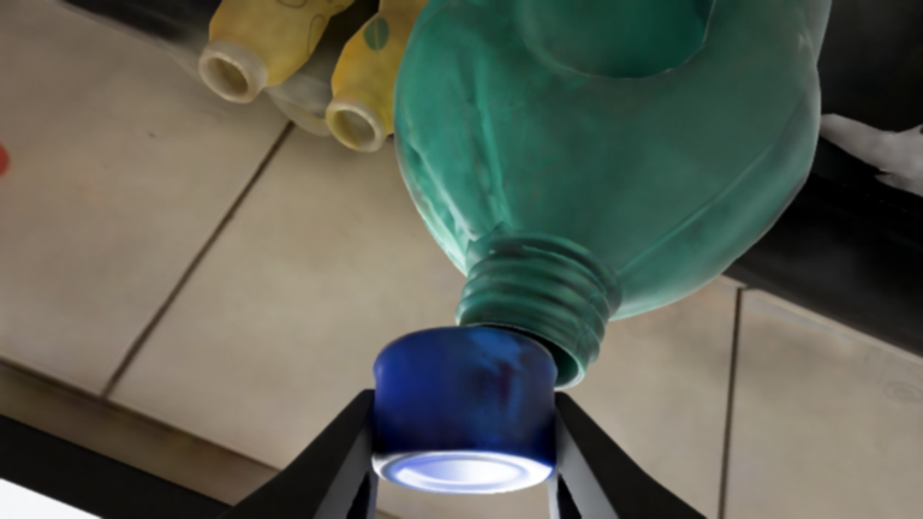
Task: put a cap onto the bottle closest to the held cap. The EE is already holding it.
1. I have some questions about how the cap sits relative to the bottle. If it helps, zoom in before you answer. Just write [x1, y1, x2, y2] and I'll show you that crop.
[250, 119, 650, 519]
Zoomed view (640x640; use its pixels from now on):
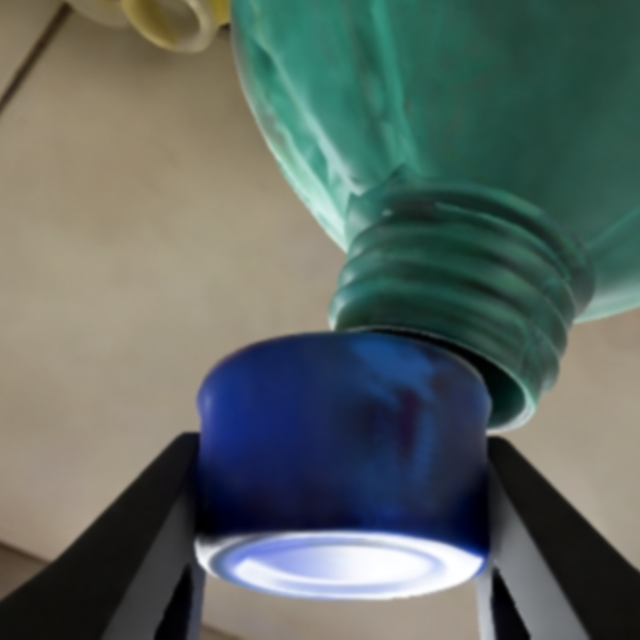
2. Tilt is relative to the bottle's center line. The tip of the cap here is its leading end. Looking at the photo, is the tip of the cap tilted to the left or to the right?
To the left.
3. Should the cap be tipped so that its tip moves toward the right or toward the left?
Its tip should move toward the right.
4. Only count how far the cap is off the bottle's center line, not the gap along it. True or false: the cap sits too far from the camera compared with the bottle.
False
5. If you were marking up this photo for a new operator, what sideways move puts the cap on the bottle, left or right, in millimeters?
Right, 9.4 mm
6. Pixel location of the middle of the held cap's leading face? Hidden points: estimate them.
[343, 395]
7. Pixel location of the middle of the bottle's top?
[428, 382]
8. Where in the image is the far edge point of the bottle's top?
[412, 421]
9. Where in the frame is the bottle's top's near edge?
[448, 335]
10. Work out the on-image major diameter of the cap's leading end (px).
290 px
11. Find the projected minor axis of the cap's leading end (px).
118 px
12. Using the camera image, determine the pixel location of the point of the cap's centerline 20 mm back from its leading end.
[341, 567]
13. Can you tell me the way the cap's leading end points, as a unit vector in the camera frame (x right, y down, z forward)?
[0.02, -0.83, 0.56]
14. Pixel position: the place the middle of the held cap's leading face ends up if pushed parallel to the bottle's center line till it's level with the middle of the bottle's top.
[361, 347]
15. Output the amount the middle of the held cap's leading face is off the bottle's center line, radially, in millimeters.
10.0 mm
